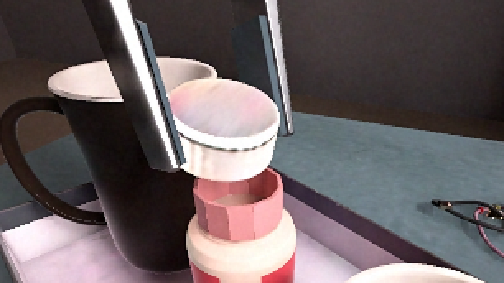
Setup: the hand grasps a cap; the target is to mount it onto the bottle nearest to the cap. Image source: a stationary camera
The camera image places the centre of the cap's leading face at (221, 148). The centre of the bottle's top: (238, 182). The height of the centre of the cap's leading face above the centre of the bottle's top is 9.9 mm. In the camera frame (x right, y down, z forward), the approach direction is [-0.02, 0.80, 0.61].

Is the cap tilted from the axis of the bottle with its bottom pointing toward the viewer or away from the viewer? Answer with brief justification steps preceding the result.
If it were straight, the cap would be seen about 65° from end-on
It's seen about 52° from end-on
Its top leans 65 - 52 = 13° toward the viewer, so its bottom points away from the viewer
Final answer: away

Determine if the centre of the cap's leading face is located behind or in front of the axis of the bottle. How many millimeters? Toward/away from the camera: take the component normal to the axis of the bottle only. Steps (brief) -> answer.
Bottom at (221, 148), bottle at (238, 182)
Gap along the axis ≈ 9.9 mm
Pushed straight on, it lands at (223, 170)
Its miss has a component of 13.7 px away from the viewer
Scale that way ≈ 1.21 px/mm
Offset = 13.7 / 1.21 = 11.3 mm
Final answer: behind, 11.3 mm

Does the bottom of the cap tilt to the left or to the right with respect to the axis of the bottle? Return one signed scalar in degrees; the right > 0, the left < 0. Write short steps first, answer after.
Bottom at (221, 148)
10 mm back along its center line: (222, 126)
If it were straight, that would be at (219, 123)
The difference has a component of 3.6 px to the right
At about 2.66 px/mm, that's 3.6 / 2.66 = 1.4 mm
Its top leans asin(1.4 / 10) = 8° that way, so its bottom points to the left
Final answer: -8

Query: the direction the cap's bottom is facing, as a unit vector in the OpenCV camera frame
[-0.19, 0.64, 0.74]

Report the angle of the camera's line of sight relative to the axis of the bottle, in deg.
60°

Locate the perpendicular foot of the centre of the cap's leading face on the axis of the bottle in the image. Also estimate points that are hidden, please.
(236, 160)
